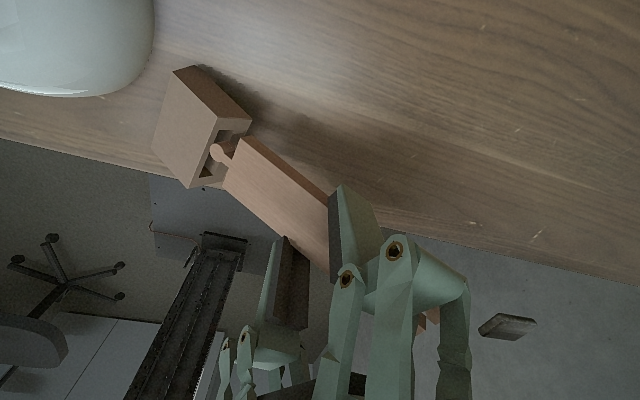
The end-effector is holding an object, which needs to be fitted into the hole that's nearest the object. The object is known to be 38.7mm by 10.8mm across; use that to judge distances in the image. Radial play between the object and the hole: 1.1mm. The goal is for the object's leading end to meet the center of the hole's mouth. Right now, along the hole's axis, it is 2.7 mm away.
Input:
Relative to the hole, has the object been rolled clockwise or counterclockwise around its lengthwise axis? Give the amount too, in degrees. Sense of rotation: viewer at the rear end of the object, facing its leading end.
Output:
4.4° counterclockwise
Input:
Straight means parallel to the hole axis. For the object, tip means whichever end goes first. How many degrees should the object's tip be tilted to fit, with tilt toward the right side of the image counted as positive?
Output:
6.2°
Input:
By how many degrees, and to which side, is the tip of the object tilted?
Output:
6.2° to the left
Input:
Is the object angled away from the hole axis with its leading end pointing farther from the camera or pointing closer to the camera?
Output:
closer
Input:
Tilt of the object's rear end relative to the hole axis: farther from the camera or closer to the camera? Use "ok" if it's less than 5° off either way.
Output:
ok
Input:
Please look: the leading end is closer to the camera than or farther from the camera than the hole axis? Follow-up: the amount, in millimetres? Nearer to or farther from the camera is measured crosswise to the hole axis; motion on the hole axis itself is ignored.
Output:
11 mm closer
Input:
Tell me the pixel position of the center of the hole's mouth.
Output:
(215, 154)
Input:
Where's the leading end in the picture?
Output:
(216, 145)
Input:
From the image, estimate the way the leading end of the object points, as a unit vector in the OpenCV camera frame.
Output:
[-0.78, -0.62, 0.10]
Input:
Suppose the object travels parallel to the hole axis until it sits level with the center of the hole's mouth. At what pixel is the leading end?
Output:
(213, 143)
